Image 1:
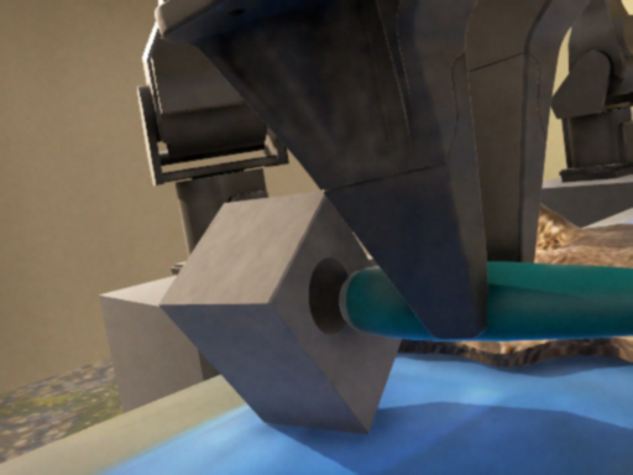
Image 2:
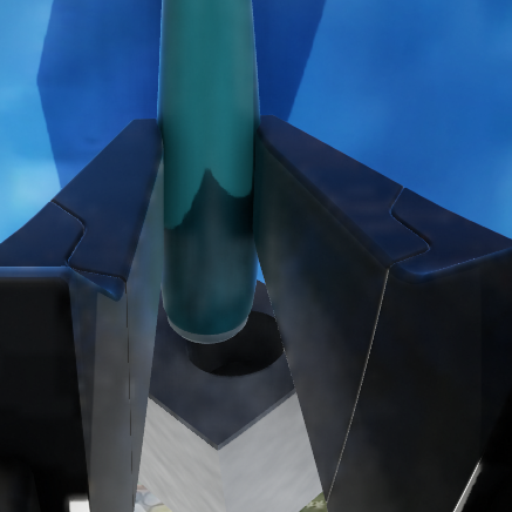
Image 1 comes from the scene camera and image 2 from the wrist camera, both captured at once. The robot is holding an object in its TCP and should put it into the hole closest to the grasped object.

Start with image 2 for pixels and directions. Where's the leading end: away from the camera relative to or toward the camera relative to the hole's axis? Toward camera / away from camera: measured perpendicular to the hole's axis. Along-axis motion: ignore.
away
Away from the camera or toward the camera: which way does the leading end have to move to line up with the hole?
toward
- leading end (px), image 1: (353, 300)
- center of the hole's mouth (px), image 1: (331, 296)
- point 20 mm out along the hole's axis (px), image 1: (410, 294)
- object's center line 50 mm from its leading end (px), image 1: (569, 301)
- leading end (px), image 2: (207, 324)
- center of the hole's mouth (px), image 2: (236, 341)
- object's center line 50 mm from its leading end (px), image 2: (207, 39)
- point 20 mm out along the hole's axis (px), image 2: (224, 244)
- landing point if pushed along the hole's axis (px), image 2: (209, 337)
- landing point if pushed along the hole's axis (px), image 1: (342, 300)
